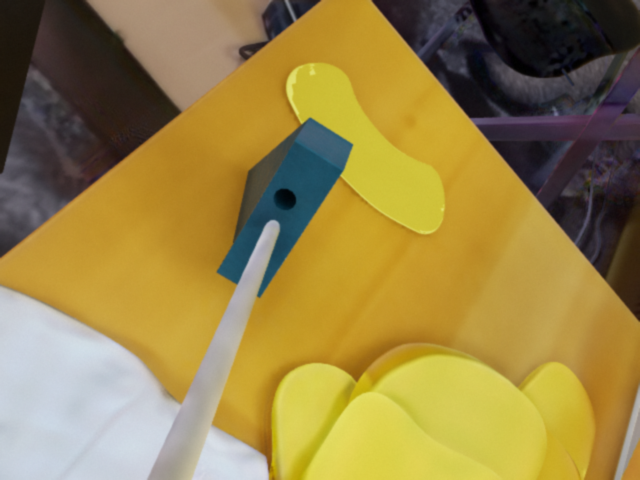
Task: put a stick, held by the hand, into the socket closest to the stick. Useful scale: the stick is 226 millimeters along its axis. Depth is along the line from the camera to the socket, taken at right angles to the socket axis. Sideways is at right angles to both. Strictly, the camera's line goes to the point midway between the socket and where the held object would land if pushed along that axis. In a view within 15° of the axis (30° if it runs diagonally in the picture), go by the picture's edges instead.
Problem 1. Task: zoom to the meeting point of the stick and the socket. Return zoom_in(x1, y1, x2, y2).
zoom_in(240, 180, 340, 280)
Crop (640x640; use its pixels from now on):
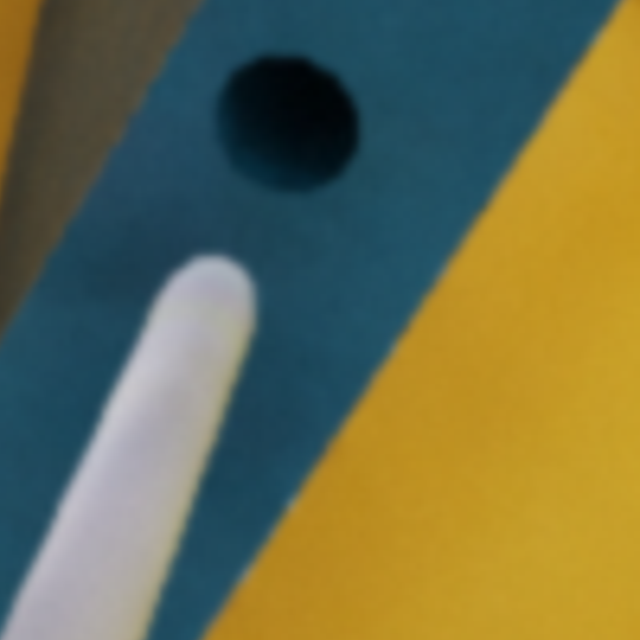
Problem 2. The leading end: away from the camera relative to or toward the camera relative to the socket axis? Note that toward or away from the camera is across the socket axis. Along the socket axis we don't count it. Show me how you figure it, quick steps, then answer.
Leading end at (217, 284), socket at (286, 124)
Gap along the axis ≈ 1.9 mm
Pushed straight in, it lands at (226, 269)
Its miss has a component of 155.9 px away from the camera
Scale that way ≈ 17.61 px/mm
Offset = 155.9 / 17.61 = 8.9 mm
So: Away
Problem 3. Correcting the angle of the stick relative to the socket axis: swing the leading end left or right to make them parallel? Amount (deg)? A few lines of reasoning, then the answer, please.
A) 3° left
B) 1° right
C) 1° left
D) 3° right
Leading end at (217, 284)
20 mm back along its center line: (144, 463)
If it were straight, that would be at (122, 460)
The difference has a component of 21.1 px right
At about 21.58 px/mm, that's 21.1 / 21.58 = 1.0 mm
Its rear end leans asin(1.0 / 20) = 3° that way, so its leading end points left
So: D
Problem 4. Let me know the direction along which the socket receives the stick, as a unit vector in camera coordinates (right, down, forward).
[0.16, -0.43, 0.89]
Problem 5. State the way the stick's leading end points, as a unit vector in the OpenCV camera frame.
[0.10, -0.44, 0.89]
